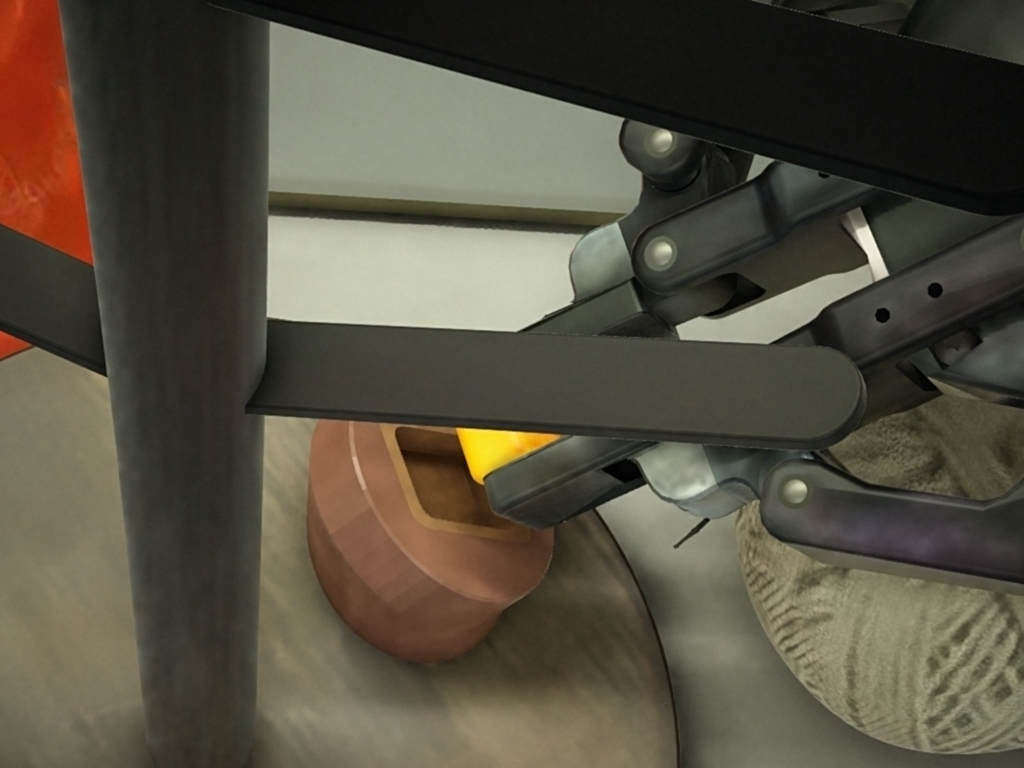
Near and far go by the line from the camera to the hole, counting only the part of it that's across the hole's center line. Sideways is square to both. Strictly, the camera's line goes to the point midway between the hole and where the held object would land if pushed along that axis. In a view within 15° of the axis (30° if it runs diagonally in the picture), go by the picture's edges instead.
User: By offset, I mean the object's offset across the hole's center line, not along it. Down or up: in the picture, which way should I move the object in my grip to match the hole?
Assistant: up

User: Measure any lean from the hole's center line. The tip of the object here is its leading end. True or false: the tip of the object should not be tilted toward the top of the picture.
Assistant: True

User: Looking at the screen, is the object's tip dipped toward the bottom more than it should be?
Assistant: No

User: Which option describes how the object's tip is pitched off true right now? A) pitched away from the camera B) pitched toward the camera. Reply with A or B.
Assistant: B

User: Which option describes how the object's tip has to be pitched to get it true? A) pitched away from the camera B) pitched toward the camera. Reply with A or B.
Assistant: A

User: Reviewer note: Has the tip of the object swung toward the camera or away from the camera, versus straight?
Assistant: The tip has swung 5° toward the camera.
